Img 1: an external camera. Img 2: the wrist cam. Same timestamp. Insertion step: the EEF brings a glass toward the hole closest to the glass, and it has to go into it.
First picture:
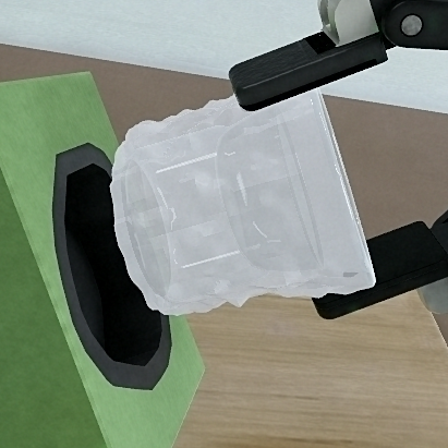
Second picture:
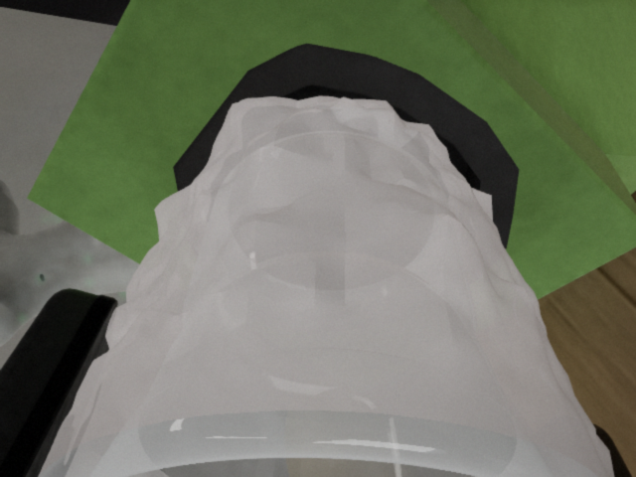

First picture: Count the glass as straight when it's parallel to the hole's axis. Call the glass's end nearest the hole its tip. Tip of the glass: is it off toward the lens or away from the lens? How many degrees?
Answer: Toward the lens, 2.0°
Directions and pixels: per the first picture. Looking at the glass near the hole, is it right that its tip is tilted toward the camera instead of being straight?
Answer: Yes
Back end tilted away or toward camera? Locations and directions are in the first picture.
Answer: away
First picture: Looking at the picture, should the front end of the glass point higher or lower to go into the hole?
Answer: lower
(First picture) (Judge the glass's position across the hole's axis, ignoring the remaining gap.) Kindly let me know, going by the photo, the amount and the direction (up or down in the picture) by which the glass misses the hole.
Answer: Up, 7.8 mm
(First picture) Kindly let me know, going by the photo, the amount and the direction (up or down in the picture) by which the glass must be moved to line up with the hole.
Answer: Down, 7.8 mm
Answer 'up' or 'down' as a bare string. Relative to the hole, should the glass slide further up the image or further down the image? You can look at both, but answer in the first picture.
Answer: down
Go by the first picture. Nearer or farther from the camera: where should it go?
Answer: nearer
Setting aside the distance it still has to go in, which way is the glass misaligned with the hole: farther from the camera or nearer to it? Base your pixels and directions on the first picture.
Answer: Farther
